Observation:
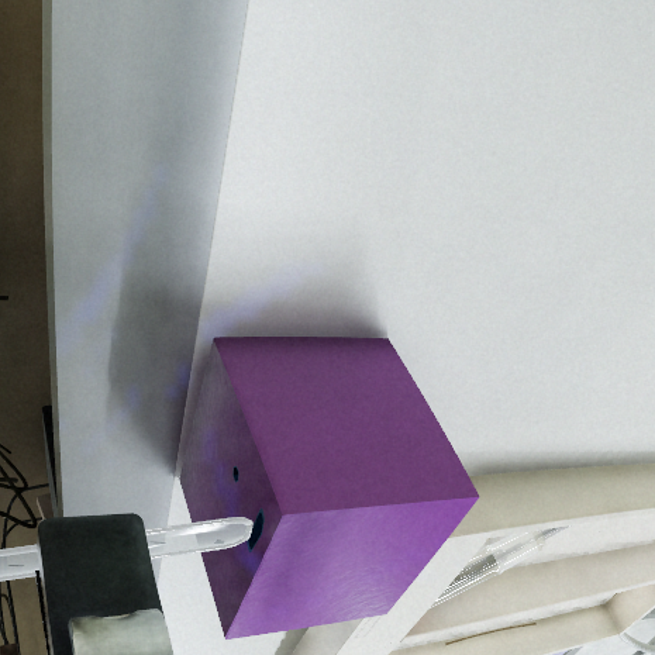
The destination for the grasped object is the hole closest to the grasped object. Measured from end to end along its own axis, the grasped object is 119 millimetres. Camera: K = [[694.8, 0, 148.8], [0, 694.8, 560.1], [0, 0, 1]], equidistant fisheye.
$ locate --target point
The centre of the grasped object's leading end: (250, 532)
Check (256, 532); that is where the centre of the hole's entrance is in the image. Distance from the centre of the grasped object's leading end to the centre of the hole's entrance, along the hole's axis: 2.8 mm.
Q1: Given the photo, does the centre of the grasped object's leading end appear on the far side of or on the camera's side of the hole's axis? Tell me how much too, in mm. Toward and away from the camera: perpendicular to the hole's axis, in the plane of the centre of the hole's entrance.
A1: camera's side, 3.6 mm

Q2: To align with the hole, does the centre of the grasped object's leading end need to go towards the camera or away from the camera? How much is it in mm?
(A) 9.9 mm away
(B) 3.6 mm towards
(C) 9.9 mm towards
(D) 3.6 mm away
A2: D
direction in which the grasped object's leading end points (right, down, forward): [0.97, -0.12, 0.22]
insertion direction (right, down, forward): [0.97, -0.11, 0.21]
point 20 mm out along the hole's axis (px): (171, 541)
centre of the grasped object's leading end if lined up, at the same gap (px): (244, 534)
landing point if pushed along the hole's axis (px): (261, 530)
